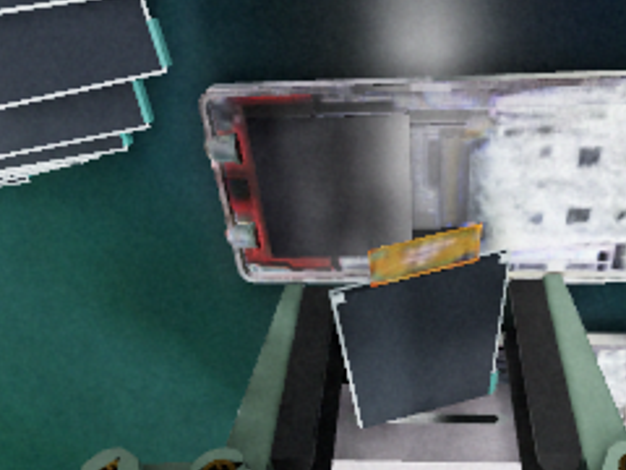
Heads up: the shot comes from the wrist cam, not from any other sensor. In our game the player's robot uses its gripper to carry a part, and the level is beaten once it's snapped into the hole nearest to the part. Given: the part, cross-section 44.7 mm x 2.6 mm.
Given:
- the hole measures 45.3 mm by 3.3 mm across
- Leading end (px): (428, 409)
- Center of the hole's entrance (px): (427, 418)
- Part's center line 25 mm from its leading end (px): (426, 363)
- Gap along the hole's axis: 1.8 mm
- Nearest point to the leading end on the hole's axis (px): (426, 416)

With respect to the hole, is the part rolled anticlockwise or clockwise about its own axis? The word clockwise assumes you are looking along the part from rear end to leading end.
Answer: Anticlockwise

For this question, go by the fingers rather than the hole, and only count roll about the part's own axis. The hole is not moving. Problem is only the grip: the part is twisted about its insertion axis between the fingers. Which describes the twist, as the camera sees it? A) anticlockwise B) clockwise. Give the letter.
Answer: A

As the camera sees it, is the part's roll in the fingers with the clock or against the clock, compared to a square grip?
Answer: against the clock

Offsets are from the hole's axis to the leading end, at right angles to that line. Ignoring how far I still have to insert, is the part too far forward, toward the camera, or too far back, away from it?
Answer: It's too far back.

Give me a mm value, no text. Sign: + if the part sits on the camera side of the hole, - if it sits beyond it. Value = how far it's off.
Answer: -2.5

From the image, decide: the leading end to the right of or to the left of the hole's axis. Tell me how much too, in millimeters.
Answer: 0.7 mm right

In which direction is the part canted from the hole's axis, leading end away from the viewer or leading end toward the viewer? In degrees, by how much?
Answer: 9° toward

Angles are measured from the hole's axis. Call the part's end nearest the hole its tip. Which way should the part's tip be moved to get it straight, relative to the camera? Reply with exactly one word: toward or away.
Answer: away
